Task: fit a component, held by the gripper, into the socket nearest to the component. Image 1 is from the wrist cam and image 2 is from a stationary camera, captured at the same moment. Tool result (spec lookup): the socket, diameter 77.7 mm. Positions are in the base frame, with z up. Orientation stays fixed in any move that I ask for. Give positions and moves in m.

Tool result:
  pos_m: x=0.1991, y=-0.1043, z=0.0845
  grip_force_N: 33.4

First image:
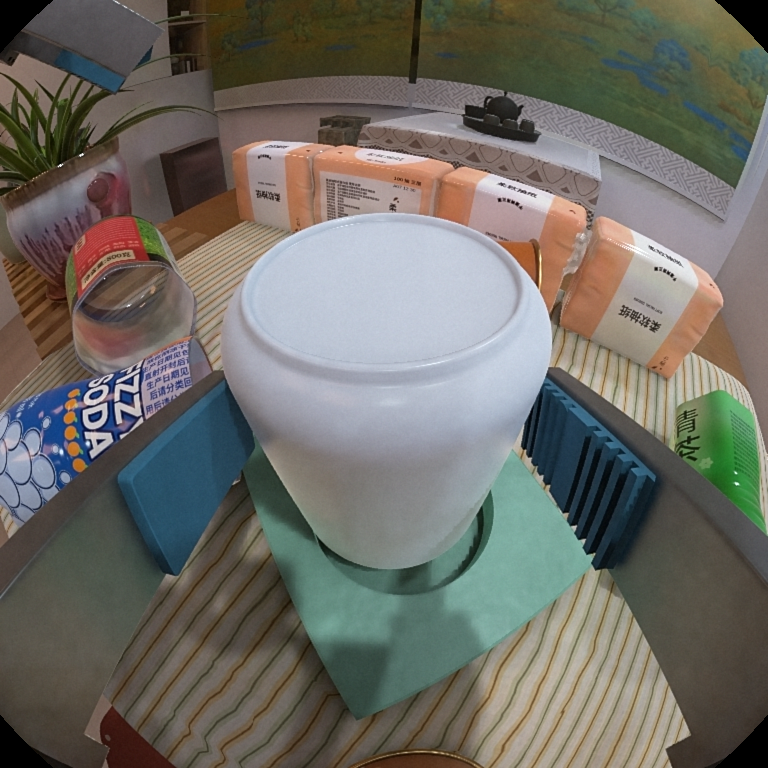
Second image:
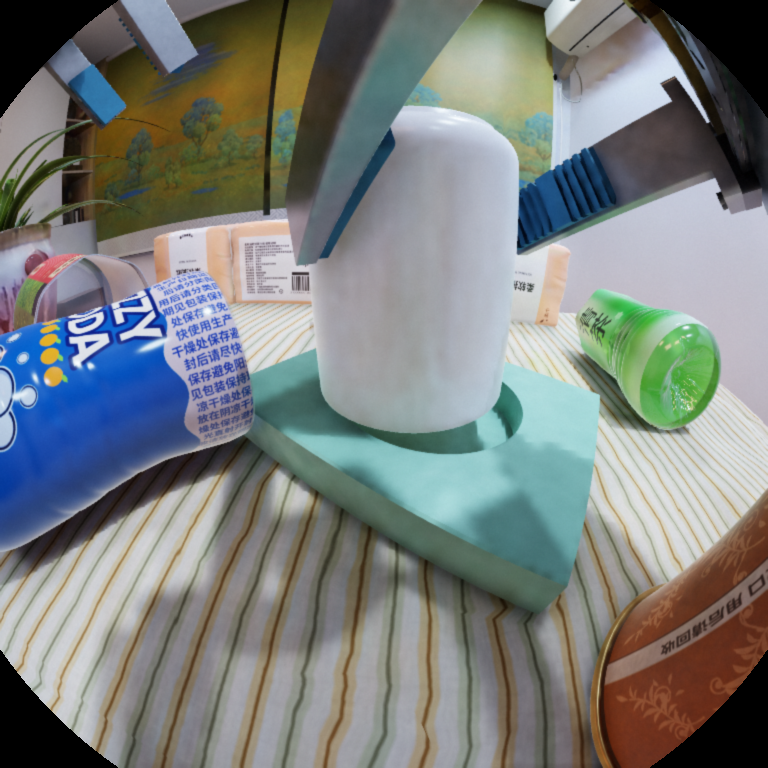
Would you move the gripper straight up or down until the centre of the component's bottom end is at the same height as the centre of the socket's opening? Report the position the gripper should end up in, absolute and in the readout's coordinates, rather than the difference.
x=0.1991, y=-0.1043, z=0.0808
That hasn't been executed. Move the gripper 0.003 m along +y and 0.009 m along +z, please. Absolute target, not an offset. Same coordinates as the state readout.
x=0.1991, y=-0.1013, z=0.0935
